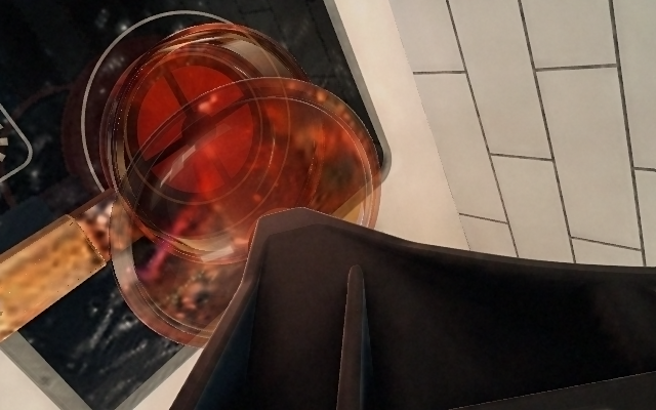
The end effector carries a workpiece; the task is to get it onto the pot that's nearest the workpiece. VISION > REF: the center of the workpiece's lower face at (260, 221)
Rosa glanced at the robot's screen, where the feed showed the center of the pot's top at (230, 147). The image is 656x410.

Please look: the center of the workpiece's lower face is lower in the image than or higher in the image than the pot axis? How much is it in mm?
21 mm lower
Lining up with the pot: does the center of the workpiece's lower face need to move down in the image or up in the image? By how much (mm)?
21 mm up
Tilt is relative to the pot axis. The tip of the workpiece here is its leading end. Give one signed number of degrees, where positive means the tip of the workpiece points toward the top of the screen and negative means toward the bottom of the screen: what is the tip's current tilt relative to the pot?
15
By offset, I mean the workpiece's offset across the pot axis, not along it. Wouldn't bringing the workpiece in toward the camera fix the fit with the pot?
No
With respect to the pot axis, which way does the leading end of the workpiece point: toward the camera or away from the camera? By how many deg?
3 degrees away
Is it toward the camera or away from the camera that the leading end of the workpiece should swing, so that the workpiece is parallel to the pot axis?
toward
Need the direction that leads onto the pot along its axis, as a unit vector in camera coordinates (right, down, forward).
[-0.64, -0.16, 0.75]
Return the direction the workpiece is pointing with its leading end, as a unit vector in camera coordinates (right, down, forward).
[-0.52, -0.39, 0.76]
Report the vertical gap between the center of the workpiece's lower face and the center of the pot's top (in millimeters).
49
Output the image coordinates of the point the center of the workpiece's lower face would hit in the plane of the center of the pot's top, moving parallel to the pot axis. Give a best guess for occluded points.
(185, 197)
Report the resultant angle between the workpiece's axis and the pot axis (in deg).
15
